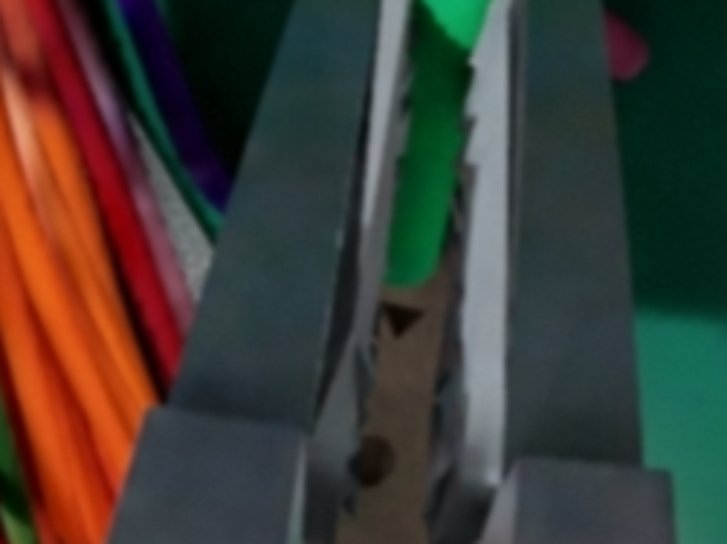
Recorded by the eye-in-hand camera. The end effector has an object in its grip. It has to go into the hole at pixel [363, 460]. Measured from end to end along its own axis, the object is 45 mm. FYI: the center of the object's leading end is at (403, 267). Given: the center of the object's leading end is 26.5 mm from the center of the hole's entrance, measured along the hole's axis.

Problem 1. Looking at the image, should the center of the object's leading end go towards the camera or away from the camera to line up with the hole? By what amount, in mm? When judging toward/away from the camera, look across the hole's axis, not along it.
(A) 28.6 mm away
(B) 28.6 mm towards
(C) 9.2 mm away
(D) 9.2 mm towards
D
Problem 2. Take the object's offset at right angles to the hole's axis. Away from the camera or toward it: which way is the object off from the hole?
away
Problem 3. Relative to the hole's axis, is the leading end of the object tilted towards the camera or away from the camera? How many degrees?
away, 5°
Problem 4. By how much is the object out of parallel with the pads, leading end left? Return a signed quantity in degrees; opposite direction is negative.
0
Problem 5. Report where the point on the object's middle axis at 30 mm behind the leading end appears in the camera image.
(438, 72)
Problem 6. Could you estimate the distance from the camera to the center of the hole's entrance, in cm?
12.5 cm
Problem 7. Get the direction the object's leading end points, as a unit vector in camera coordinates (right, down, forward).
[-0.07, 0.55, 0.83]
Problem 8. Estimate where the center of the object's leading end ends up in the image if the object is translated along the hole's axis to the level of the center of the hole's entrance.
(378, 391)
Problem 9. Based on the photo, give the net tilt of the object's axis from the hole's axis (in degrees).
5°
